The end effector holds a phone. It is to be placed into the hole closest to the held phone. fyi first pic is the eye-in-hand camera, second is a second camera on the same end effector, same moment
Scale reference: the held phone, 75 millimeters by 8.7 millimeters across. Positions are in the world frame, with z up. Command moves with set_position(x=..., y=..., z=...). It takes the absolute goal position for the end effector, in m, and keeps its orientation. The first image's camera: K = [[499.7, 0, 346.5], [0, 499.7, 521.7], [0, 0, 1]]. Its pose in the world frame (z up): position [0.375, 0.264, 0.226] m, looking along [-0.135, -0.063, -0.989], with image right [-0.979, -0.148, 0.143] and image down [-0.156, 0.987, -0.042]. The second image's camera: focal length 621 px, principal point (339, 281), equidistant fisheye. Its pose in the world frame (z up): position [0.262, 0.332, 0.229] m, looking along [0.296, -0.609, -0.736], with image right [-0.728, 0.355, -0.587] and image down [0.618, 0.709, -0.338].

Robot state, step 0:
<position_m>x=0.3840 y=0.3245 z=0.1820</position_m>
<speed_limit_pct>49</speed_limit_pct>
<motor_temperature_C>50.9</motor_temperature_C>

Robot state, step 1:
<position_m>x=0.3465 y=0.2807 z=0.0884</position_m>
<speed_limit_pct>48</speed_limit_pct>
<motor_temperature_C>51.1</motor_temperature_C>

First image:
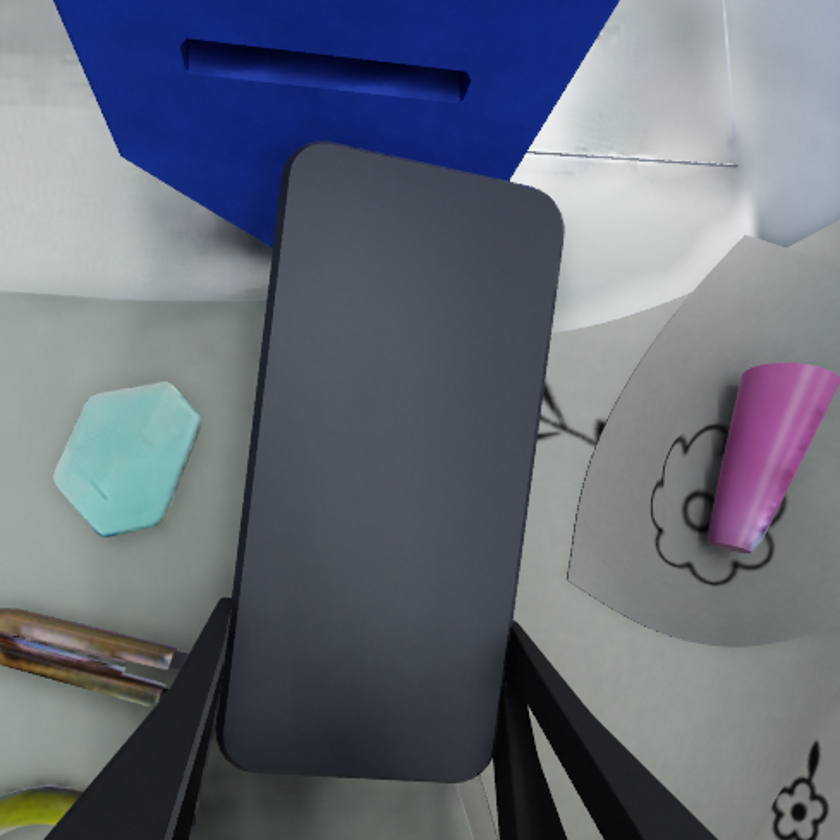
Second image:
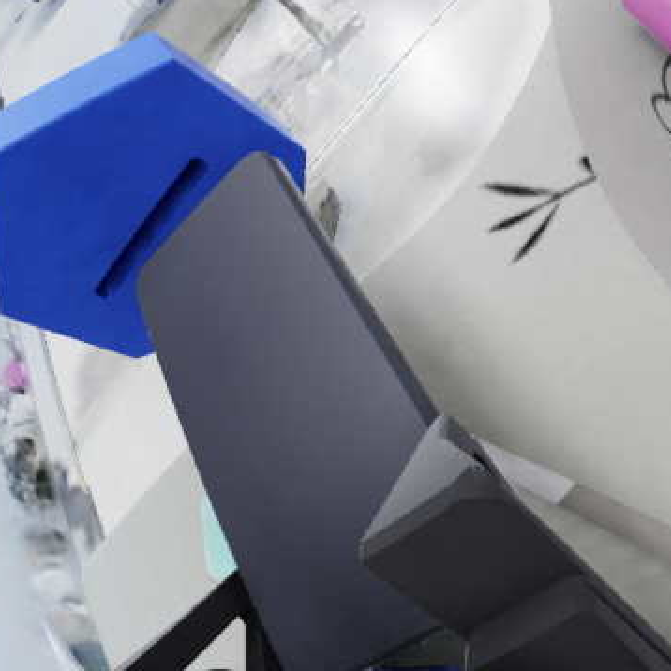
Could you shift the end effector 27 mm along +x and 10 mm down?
set_position(x=0.3735, y=0.2807, z=0.0784)
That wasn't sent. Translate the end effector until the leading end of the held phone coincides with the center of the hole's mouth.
set_position(x=0.3763, y=0.2571, z=0.0833)
